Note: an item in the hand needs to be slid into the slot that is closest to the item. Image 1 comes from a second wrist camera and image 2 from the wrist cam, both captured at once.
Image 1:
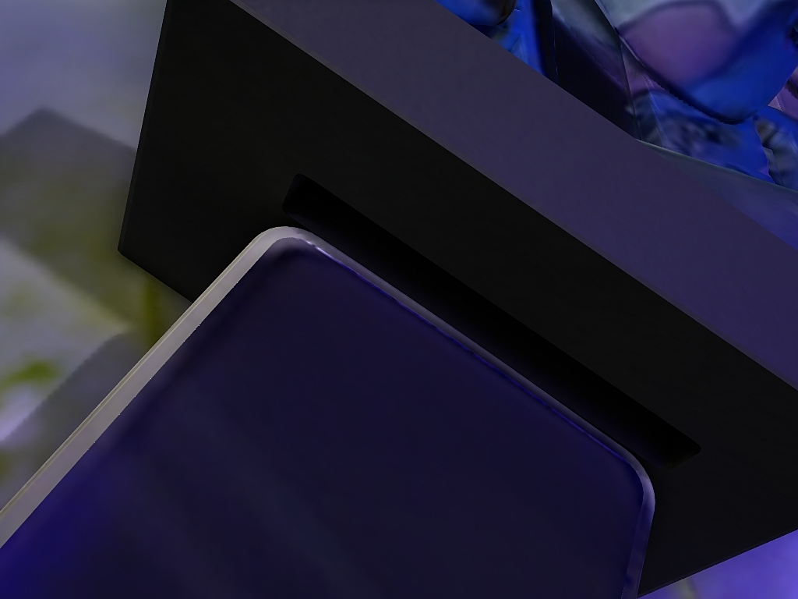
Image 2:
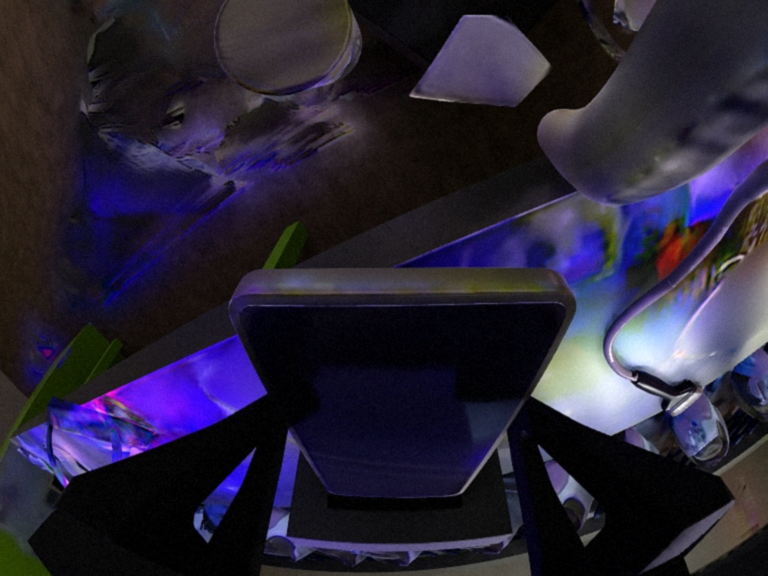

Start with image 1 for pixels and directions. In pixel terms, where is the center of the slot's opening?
(487, 326)
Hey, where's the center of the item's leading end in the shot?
(463, 354)
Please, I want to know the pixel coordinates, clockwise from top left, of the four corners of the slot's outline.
(297, 169), (705, 448), (665, 473), (279, 209)
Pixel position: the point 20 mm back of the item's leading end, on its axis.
(421, 437)
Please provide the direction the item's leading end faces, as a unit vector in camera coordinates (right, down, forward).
[0.38, -0.60, 0.71]
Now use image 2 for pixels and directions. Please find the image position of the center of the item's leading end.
(395, 490)
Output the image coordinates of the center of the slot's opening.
(394, 502)
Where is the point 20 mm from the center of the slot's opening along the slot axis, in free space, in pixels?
(395, 492)
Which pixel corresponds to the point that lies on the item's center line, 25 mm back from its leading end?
(395, 479)
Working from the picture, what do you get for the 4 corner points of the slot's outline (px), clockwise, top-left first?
(328, 492), (461, 491), (462, 507), (326, 508)
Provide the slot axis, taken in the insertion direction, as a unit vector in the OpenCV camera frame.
[0.00, 0.81, 0.59]
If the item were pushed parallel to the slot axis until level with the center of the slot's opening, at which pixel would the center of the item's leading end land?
(395, 491)
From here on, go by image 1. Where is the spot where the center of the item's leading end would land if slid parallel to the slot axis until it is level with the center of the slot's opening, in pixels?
(467, 347)
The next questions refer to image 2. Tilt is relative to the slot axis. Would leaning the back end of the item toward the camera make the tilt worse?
Yes
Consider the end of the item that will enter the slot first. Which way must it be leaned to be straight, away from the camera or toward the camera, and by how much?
Toward the camera, 5°
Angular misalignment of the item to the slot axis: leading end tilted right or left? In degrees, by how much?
0°
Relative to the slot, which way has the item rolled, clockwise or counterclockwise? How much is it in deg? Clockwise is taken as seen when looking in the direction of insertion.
1° clockwise
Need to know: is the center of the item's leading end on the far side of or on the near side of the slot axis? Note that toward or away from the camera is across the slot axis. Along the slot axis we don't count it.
far side
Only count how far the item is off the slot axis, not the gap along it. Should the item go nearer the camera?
Yes
